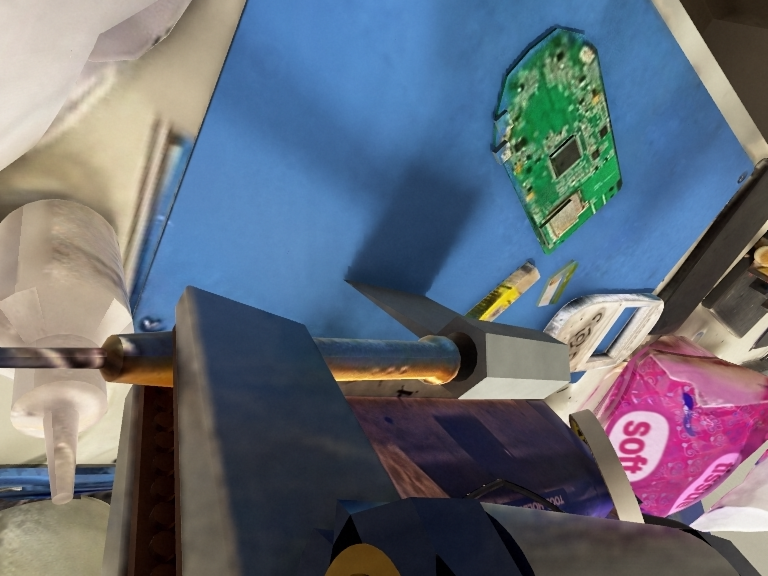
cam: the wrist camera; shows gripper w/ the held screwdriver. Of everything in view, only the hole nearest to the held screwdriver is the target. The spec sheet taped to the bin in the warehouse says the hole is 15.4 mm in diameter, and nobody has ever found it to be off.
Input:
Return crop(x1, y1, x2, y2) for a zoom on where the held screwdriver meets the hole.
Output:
crop(280, 250, 500, 470)
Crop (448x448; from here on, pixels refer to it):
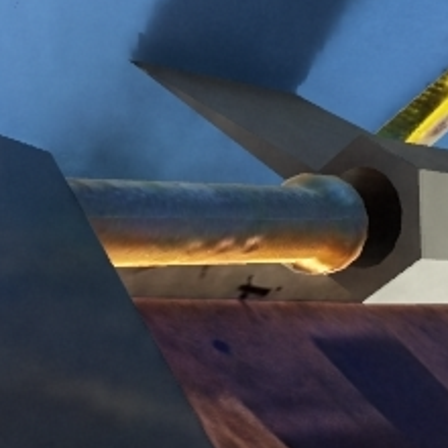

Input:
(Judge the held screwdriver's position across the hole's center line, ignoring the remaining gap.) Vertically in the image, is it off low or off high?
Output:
Low

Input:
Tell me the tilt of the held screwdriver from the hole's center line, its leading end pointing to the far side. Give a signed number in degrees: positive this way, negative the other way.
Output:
14

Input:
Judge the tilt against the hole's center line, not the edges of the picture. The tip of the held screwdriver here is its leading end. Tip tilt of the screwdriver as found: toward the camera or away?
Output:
As found, the tip is tilted 14° away from the camera.

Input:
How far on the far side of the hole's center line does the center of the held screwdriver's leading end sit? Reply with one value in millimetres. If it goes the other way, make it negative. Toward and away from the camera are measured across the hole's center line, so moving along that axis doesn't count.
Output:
4.6

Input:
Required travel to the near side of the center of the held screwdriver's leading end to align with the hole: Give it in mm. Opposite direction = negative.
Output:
4.6
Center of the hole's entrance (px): (360, 217)
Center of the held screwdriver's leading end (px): (327, 223)
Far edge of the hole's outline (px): (322, 214)
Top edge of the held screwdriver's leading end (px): (330, 174)
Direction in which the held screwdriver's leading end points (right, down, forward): [0.57, 0.13, 0.81]
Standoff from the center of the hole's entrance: 2.3 mm
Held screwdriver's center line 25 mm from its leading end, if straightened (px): (207, 214)
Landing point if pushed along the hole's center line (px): (337, 224)
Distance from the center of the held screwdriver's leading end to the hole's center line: 4.8 mm
